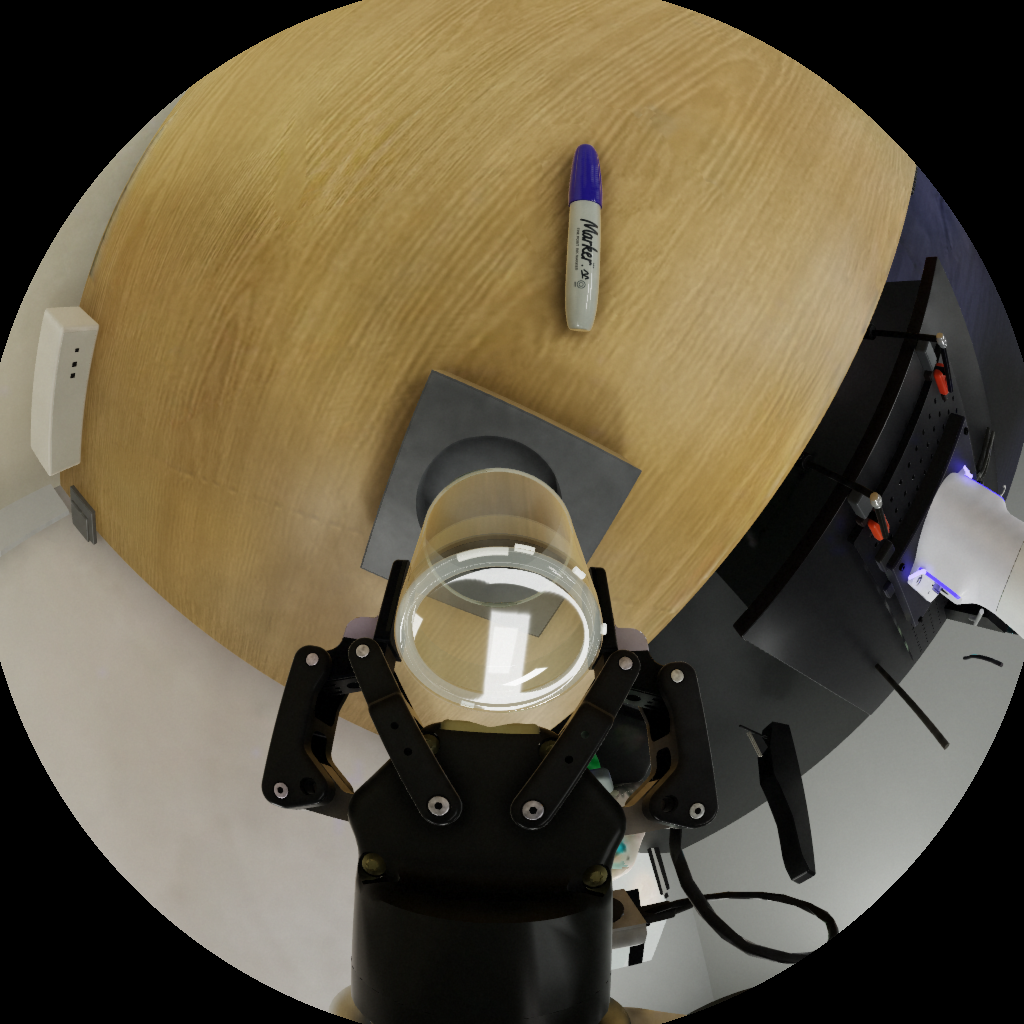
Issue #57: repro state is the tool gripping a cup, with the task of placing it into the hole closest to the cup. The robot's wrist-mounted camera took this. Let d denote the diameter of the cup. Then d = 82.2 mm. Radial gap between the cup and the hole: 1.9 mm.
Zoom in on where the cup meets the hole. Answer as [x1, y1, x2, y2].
[320, 340, 710, 730]
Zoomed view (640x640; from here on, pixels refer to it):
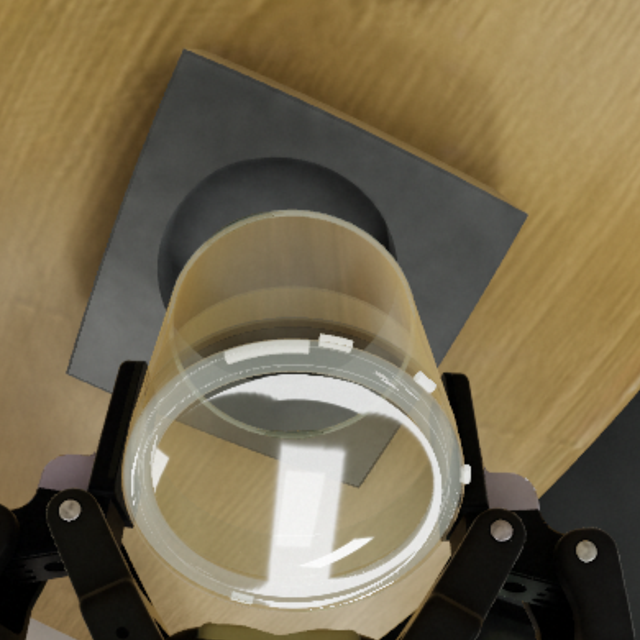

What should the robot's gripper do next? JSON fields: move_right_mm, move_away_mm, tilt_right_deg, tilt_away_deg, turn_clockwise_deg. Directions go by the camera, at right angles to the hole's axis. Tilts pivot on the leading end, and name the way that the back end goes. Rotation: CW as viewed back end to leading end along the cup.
{"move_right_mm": -6.7, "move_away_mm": -10.4, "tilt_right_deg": -1, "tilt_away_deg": 2, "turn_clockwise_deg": 0}
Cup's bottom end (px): (290, 331)
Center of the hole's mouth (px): (275, 278)
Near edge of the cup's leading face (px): (301, 208)
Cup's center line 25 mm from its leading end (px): (290, 366)
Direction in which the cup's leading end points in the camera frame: [-0.04, -0.34, 0.94]
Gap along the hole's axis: 20.0 mm
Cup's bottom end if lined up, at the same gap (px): (272, 300)
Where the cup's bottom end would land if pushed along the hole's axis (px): (291, 306)
